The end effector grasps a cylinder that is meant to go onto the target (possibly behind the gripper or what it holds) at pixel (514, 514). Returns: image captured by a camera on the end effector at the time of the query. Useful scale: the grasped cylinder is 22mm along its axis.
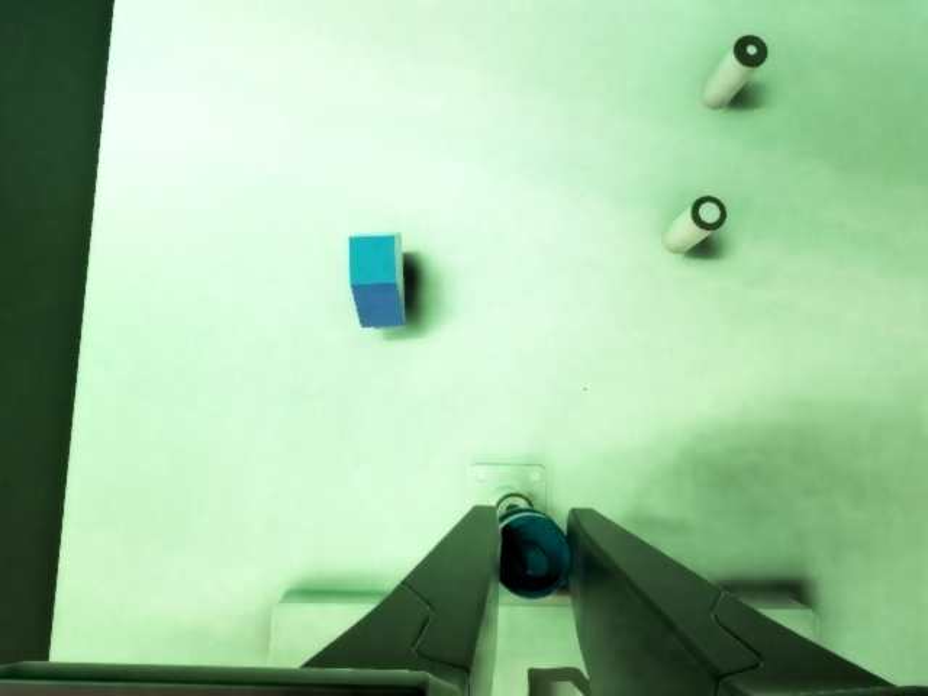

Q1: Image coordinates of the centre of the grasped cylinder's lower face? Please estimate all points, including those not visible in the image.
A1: (524, 545)

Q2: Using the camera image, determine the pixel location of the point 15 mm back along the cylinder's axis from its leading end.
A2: (532, 556)

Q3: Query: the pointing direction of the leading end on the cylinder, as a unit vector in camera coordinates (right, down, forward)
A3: [0.01, 0.20, 0.98]

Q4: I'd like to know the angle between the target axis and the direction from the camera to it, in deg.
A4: 10

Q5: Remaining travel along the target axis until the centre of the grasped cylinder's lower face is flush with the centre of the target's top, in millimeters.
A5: Unclear from nearly end-on: probably 0 to 9 mm. A side view would help.

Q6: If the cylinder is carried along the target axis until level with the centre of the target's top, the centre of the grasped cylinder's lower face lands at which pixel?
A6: (520, 539)

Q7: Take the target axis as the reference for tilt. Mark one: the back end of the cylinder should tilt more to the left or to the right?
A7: right

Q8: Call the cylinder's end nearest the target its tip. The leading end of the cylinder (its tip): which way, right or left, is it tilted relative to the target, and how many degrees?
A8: Right, 2°

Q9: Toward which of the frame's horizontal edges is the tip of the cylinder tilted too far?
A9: Toward the bottom edge

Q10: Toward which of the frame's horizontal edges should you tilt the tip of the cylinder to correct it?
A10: Toward the top edge

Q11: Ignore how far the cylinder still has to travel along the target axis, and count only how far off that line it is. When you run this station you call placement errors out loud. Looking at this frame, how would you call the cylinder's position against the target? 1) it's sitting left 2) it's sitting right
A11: 2

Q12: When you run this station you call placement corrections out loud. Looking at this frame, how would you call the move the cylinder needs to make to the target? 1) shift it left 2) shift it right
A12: 1

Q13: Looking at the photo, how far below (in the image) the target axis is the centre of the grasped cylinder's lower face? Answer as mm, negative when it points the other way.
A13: 5.0

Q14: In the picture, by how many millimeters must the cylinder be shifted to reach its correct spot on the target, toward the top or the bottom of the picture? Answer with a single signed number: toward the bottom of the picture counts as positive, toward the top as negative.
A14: -5.0 mm
